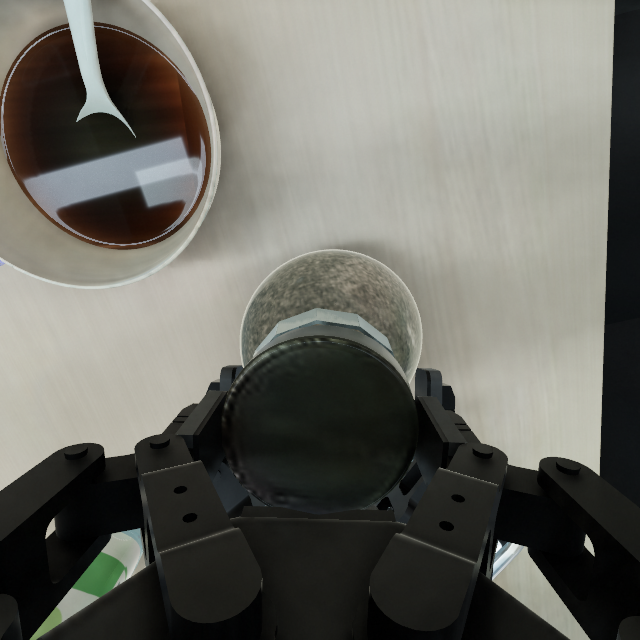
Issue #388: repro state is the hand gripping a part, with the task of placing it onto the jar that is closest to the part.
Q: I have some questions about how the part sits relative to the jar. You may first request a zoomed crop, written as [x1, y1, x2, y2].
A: [180, 260, 440, 520]
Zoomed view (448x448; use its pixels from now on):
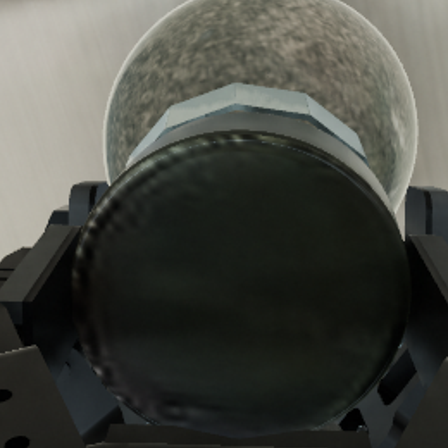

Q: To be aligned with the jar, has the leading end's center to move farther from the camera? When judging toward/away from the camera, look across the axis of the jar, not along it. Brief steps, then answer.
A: Leading end at (246, 261), jar at (249, 233)
Gap along the axis ≈ 4.8 mm
Pushed straight on, it lands at (246, 250)
Its miss has a component of 16.6 px farther from the camera
Scale that way ≈ 3.91 px/mm
Offset = 16.6 / 3.91 = 4.2 mm
So: no

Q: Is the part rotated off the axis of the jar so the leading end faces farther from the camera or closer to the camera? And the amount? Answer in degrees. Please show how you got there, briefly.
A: Leading end at (246, 261)
10 mm back along its center line: (246, 282)
If it were straight, that would be at (247, 288)
The difference has a component of 5.9 px closer to the camera
At about 4.17 px/mm, that's 5.9 / 4.17 = 1.4 mm
Its back end leans asin(1.4 / 10) = 8° that way, so its leading end points farther from the camera
So: farther, 8°

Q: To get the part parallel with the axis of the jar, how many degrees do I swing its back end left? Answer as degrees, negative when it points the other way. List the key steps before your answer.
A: Leading end at (246, 261)
10 mm back along its center line: (246, 282)
If it were straight, that would be at (247, 288)
The difference has a component of 0.3 px left
At about 4.87 px/mm, that's 0.3 / 4.87 = 0.1 mm
Its back end leans asin(0.1 / 10) = 1° that way, so its leading end points right
So: -1
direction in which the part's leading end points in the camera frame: [0.01, -0.20, 0.98]
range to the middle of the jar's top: 16.1 cm
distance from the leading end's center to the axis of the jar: 4.3 mm
